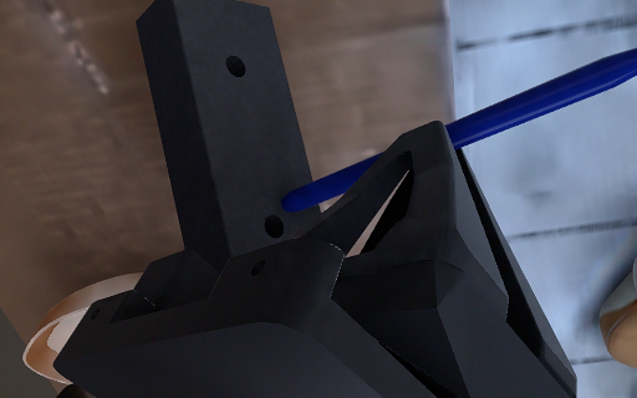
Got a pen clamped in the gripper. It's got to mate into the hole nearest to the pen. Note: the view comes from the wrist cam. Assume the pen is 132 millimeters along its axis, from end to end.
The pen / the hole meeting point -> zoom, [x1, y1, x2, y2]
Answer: [260, 150, 390, 280]
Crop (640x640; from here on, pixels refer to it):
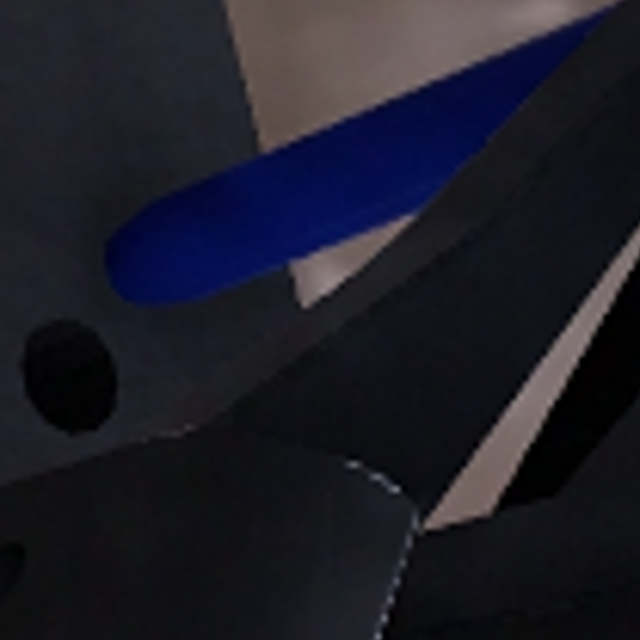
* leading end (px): [132, 268]
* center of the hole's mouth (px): [70, 375]
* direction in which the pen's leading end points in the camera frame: [-0.74, 0.30, 0.60]
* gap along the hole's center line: 0.8 mm
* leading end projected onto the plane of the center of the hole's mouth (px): [126, 270]
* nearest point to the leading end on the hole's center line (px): [76, 372]

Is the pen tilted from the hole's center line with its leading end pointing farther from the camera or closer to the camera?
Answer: closer

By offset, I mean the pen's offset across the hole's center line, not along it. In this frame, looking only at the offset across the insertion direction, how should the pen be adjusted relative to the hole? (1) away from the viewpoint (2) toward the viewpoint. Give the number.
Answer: 2

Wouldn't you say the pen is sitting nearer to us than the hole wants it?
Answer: No

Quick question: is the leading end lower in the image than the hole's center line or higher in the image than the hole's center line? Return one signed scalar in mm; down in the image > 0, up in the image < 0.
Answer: -5.6
